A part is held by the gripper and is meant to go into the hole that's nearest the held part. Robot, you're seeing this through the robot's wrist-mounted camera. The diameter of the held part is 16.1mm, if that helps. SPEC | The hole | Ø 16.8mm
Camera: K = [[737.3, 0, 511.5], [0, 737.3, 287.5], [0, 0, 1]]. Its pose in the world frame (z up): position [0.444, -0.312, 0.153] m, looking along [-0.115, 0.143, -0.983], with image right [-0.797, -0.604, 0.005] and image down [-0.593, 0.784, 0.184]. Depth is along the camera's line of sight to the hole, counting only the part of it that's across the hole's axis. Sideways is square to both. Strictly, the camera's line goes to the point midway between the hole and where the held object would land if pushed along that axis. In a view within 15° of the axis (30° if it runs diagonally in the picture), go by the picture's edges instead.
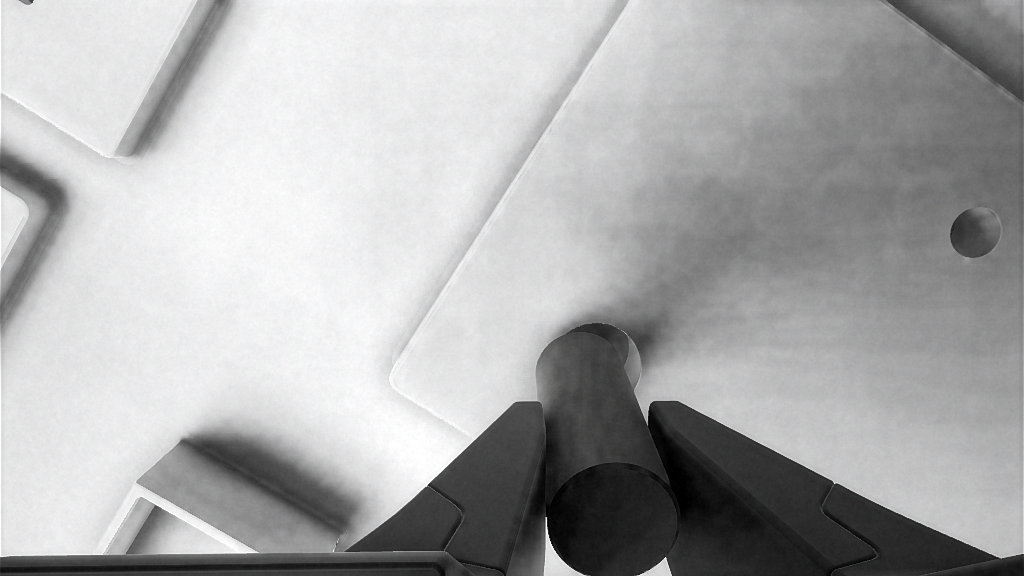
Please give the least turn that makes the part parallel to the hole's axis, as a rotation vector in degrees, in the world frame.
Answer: [4, 2, 0]
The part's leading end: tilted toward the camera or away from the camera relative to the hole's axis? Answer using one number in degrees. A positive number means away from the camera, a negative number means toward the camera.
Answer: -4
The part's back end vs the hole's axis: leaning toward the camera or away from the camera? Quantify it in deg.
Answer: 4 degrees away
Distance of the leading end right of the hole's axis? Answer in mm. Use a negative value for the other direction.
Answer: -3.2
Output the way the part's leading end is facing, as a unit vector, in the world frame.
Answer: [0.04, -0.07, -1.00]
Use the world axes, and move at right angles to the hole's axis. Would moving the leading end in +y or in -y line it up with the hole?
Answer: -y
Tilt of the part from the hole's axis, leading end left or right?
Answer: Right
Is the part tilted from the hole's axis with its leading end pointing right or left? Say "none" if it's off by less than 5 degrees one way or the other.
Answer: none
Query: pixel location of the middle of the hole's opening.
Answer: (595, 367)
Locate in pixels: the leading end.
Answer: (579, 372)
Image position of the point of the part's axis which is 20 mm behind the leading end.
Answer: (589, 419)
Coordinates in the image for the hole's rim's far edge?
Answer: (610, 407)
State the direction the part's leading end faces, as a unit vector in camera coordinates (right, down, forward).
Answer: [0.00, -0.26, 0.97]
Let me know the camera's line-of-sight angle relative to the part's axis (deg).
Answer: 22
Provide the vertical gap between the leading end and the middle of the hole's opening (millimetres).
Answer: 2.0
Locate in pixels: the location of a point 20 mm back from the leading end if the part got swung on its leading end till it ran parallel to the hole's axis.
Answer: (591, 410)
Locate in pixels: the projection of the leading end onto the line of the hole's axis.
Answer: (596, 370)
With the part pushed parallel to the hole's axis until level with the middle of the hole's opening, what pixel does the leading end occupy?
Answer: (578, 369)
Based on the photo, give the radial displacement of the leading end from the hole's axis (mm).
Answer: 3.3
